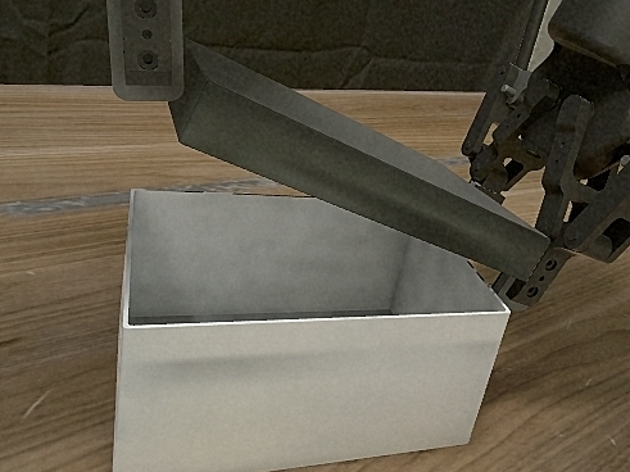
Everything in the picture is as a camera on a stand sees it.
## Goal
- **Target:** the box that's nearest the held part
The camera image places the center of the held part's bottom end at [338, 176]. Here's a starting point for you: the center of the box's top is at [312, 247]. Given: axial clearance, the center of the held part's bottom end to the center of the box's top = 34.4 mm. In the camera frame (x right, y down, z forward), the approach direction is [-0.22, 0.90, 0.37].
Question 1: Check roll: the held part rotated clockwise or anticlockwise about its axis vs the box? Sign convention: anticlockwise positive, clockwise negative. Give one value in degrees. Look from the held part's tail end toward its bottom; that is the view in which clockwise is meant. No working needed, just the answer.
+0.6
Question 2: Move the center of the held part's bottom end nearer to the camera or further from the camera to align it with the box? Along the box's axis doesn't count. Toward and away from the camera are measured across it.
Nearer
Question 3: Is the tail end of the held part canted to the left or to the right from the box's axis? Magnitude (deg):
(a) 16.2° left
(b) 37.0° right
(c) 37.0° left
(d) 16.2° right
d
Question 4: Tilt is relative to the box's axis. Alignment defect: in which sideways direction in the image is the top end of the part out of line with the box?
Right
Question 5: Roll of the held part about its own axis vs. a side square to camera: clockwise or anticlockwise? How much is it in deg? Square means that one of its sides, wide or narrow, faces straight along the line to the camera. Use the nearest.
Anticlockwise, 25.0°
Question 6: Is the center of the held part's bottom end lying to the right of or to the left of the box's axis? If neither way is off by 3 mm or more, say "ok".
Right
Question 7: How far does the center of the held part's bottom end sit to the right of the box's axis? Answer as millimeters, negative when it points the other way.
+5.5
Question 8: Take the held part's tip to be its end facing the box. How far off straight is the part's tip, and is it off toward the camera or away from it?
12.3°, toward the camera
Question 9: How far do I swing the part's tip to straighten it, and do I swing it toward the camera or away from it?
12.3°, away from the camera
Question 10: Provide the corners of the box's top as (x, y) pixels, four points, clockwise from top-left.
[130, 187], [419, 201], [513, 313], [122, 329]
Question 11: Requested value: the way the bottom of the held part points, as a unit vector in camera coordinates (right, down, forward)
[-0.47, 0.87, 0.13]
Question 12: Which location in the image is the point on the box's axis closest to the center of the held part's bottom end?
[325, 180]
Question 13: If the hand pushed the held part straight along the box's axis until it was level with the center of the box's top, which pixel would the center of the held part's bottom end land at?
[325, 241]
